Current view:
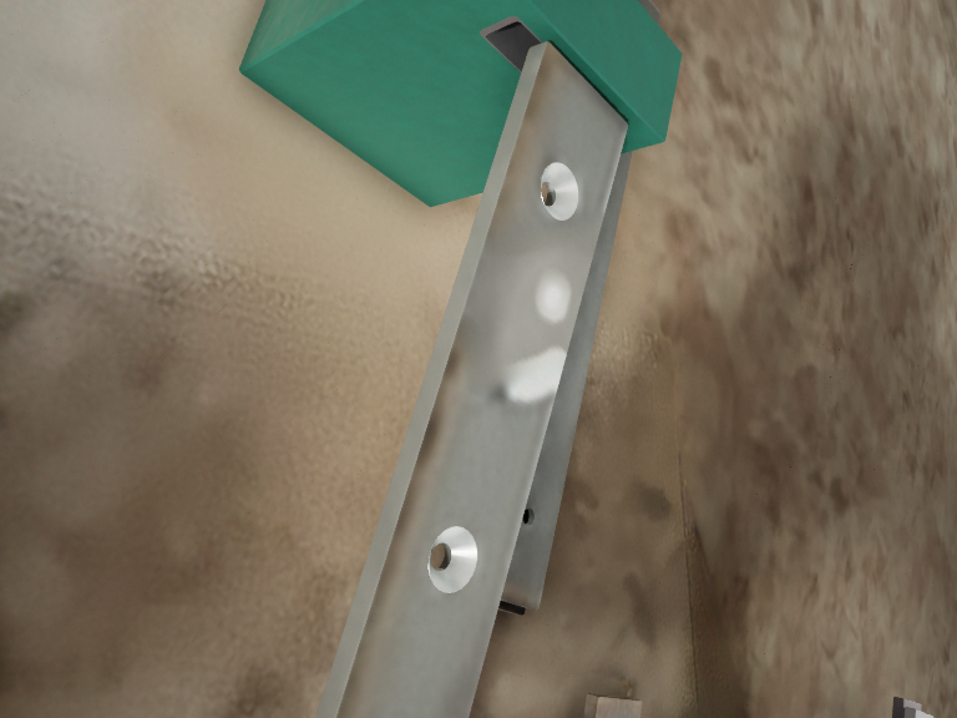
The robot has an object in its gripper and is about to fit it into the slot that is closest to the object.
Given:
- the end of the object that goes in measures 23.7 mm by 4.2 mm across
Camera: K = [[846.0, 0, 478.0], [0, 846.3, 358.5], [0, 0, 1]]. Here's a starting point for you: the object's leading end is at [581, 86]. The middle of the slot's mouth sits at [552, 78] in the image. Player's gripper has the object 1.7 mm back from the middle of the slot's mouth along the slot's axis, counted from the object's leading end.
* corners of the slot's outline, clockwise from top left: [484, 36], [518, 20], [614, 117], [581, 128]
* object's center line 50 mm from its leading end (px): [501, 358]
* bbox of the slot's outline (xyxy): [484, 20, 614, 128]
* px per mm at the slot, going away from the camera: 3.7
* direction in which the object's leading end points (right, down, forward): [0.28, -0.92, 0.28]
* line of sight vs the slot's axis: 53°
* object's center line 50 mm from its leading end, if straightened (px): [516, 358]
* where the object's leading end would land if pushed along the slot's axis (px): [583, 78]
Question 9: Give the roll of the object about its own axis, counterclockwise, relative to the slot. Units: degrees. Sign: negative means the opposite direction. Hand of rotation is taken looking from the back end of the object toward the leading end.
0
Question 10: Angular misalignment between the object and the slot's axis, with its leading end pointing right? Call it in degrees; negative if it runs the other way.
3
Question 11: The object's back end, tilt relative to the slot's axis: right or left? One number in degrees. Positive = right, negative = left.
-3
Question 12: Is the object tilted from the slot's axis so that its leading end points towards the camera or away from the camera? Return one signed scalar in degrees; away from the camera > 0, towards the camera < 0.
-2
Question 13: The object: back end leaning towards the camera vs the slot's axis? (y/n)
no
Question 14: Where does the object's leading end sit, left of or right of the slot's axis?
right
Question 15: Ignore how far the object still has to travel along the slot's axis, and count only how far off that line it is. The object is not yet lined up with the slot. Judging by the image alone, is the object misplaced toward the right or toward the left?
Toward the right
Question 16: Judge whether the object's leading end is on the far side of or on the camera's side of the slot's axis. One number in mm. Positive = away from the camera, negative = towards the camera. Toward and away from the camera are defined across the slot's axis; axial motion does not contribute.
-2
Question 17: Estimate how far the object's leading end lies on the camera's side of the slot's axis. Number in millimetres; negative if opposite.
2
